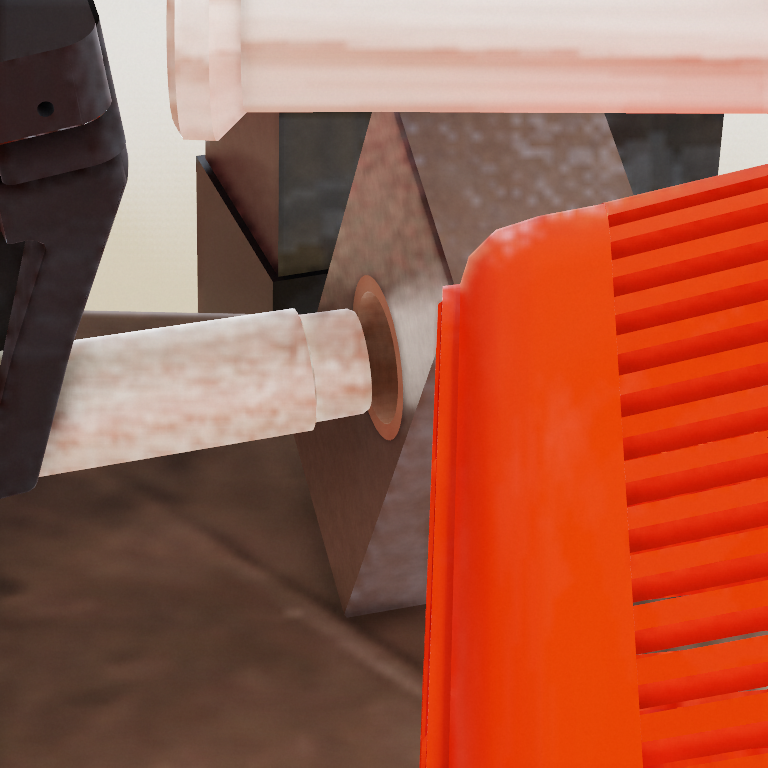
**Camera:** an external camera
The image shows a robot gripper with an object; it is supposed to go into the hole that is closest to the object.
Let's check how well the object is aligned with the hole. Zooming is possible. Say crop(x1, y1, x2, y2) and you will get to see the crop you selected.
crop(0, 150, 470, 620)
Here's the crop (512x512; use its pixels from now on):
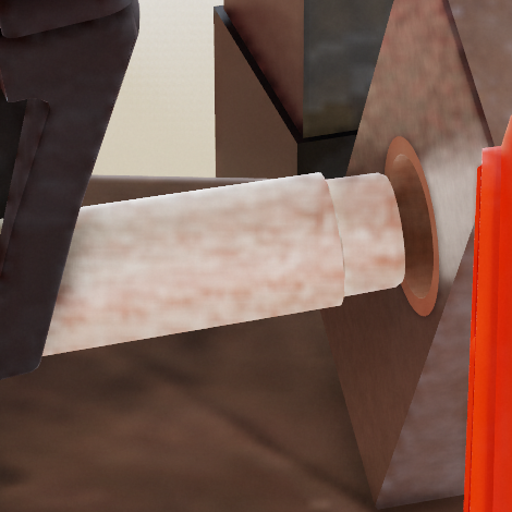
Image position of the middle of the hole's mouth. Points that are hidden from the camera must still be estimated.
(411, 226)
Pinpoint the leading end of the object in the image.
(392, 229)
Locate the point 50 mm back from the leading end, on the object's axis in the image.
(91, 276)
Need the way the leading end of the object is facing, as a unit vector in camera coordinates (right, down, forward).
[0.97, -0.16, 0.18]
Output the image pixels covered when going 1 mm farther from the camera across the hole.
1.6
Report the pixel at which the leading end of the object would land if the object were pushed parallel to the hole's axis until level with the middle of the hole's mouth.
(408, 226)
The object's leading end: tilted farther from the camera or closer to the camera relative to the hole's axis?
Closer
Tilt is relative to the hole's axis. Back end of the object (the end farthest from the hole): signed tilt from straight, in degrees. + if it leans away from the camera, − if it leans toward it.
5°
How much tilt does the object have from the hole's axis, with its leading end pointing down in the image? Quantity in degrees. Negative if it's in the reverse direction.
0
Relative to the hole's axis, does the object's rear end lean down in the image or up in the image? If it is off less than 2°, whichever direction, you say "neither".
neither
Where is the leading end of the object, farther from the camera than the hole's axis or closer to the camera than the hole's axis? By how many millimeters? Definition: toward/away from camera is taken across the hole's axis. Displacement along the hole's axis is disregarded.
Farther, 1.8 mm
